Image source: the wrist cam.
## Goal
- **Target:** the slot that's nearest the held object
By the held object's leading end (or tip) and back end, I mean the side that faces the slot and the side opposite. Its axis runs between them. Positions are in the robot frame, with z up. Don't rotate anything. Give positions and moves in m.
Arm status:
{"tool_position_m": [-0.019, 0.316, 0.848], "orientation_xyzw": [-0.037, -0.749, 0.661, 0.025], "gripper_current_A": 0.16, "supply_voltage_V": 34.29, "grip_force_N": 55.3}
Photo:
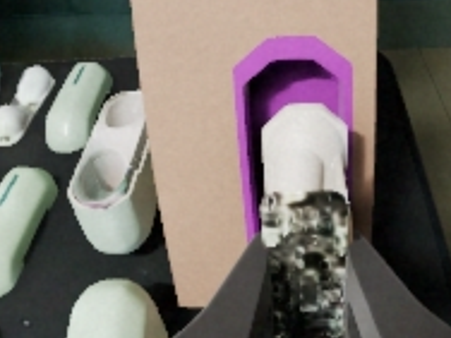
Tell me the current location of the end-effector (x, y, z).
[-0.019, 0.316, 0.848]
